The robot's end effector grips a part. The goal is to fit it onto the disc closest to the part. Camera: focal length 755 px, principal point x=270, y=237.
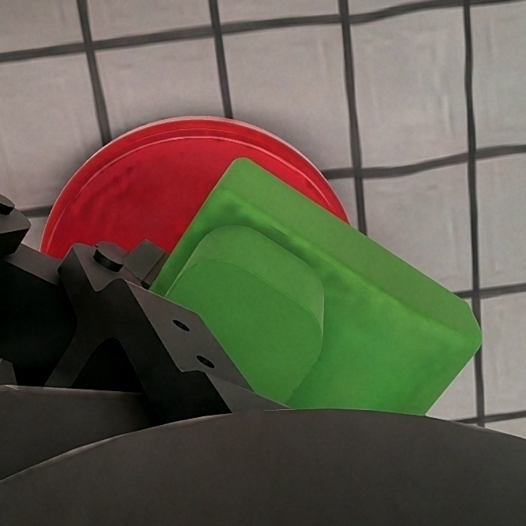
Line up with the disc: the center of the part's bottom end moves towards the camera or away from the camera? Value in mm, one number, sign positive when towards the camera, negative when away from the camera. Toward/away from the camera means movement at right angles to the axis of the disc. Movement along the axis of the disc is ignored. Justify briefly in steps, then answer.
Leading end at x=280, y=338, disc at x=200, y=283
Gap along the axis ≈ 49.9 mm
Pushed straight on, it lands at x=268, y=271
Its miss has a component of 8.3 px towards the camera
Scale that way ≈ 3.12 px/mm
Offset = 8.3 / 3.12 = 2.7 mm
Final answer: -2.7

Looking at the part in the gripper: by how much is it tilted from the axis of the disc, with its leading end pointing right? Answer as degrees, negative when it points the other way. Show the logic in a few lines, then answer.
Leading end at x=280, y=338
20 mm back along its center line: x=274, y=375
If it were straight, that would be at x=287, y=375
The difference has a component of 13.4 px left
At about 4.66 px/mm, that's 13.4 / 4.66 = 2.9 mm
Its back end leans asin(2.9 / 20) = 8° that way, so its leading end points right
Final answer: 8

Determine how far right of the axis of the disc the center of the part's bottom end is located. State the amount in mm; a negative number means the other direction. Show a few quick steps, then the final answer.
Leading end at x=280, y=338, disc at x=200, y=283
Gap along the axis ≈ 49.9 mm
Pushed straight on, it lands at x=268, y=271
Its miss has a component of 68.5 px right
Scale that way ≈ 3.31 px/mm
Offset = 68.5 / 3.31 = 20.7 mm
Final answer: 20.7
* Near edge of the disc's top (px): x=189, y=126
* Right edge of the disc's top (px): x=355, y=274
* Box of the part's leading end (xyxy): [99, 151, 474, 501]
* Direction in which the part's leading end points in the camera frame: [0.08, -0.28, 0.96]
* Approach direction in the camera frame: [-0.06, -0.28, 0.96]
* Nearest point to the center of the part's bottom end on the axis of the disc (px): x=194, y=353
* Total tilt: 8°
